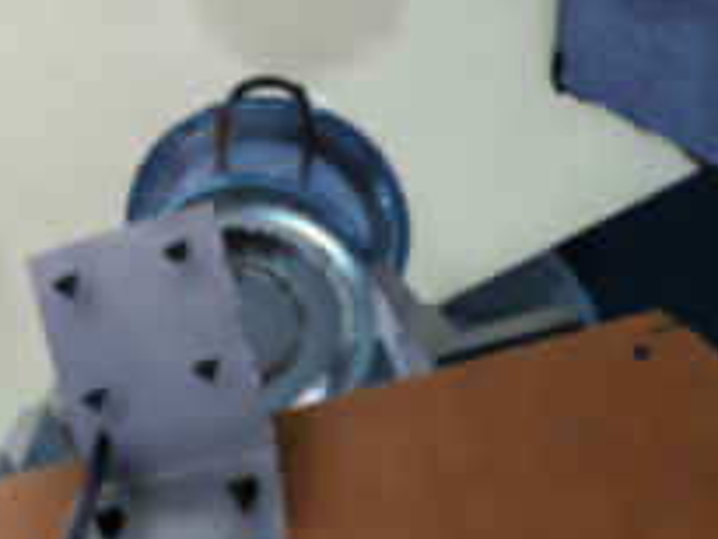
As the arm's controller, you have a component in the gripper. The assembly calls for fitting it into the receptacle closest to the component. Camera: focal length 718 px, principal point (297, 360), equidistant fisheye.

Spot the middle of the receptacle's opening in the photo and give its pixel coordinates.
(248, 299)
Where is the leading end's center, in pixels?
(233, 324)
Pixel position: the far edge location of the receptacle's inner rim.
(222, 394)
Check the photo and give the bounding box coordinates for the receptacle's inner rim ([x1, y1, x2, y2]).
[133, 184, 368, 398]
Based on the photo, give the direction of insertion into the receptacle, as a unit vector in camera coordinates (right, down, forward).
[0.06, -0.52, 0.85]
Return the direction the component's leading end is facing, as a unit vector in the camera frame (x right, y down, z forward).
[-0.07, -0.49, 0.87]
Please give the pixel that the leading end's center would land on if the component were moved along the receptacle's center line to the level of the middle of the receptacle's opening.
(237, 310)
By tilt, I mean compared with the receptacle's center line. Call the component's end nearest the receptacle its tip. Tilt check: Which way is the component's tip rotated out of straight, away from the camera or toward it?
The tip is rotated 3.6° away from the camera.
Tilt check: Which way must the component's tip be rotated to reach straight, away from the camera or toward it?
The tip must be rotated 3.6° toward the camera.
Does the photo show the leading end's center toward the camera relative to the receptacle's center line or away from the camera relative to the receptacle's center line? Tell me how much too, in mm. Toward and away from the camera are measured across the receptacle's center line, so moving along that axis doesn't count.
away, 4.4 mm
